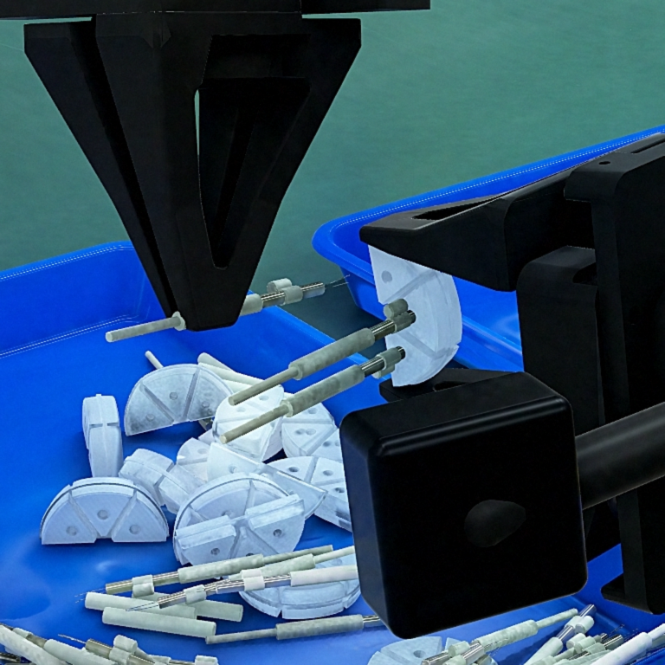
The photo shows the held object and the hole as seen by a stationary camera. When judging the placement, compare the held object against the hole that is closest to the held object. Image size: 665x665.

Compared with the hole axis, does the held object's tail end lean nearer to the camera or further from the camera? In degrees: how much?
Nearer, 3°
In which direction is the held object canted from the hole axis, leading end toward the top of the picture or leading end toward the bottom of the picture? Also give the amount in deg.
Down, 7°
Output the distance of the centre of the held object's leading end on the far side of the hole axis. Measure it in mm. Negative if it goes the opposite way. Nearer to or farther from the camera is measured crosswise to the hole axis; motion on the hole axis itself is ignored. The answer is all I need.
+13.3
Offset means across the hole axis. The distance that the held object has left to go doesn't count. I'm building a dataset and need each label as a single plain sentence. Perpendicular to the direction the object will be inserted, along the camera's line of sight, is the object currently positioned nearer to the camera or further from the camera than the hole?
It is positioned further from the camera.
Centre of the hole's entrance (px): (387, 277)
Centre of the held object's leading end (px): (348, 278)
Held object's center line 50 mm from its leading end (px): (205, 312)
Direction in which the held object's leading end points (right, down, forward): [0.69, -0.18, 0.70]
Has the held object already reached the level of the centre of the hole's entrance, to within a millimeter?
Yes
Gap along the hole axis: 0.1 mm
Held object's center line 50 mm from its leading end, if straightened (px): (208, 339)
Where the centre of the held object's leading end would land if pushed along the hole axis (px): (349, 278)
